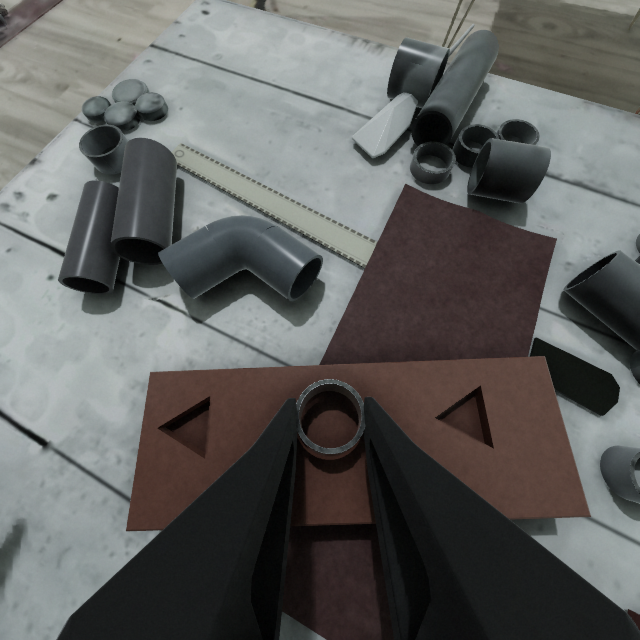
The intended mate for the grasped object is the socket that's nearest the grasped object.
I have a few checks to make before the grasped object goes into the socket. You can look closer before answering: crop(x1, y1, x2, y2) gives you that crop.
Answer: crop(270, 360, 400, 490)
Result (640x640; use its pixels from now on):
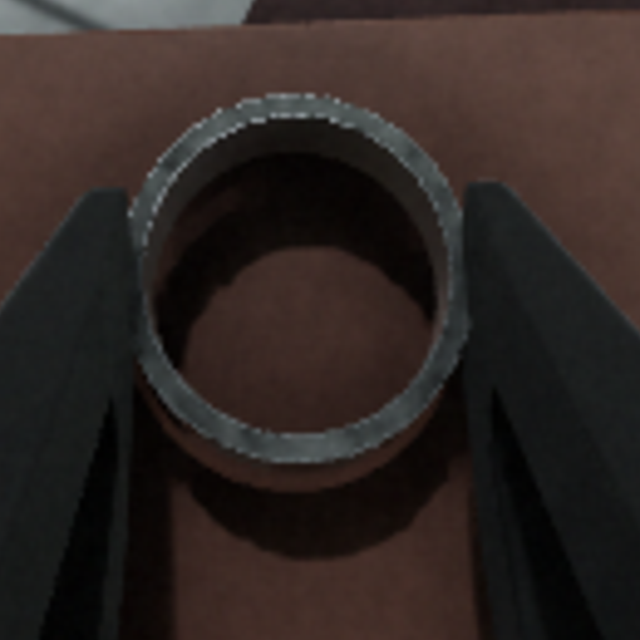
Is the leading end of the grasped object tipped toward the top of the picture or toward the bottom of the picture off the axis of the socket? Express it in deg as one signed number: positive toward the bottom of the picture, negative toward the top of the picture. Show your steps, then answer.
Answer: Leading end at (294, 292)
10 mm back along its center line: (295, 269)
If it were straight, that would be at (295, 295)
The difference has a component of 26.2 px toward the top of the picture
At about 13.65 px/mm, that's 26.2 / 13.65 = 1.9 mm
Its tail end leans asin(1.9 / 10) = 11° that way, so its leading end points toward the bottom of the picture
Answer: 11
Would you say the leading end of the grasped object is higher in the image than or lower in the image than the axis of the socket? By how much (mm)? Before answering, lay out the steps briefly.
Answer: Leading end at (294, 292), socket at (291, 304)
Gap along the axis ≈ 2.9 mm
Pushed straight in, it lands at (294, 291)
Its miss has a component of 12.3 px toward the top of the picture
Scale that way ≈ 12.35 px/mm
Offset = 12.3 / 12.35 = 1.0 mm
Answer: 1.0 mm higher
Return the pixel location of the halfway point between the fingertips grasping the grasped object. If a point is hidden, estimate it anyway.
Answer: (296, 245)
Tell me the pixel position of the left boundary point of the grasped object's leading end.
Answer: (132, 292)
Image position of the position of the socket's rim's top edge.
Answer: (289, 130)
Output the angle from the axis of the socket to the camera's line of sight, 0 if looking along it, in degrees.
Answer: 2
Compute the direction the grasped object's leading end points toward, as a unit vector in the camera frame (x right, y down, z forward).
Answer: [0.02, 0.49, 0.87]
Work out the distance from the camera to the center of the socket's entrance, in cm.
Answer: 12.7 cm
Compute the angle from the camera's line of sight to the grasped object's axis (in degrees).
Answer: 10
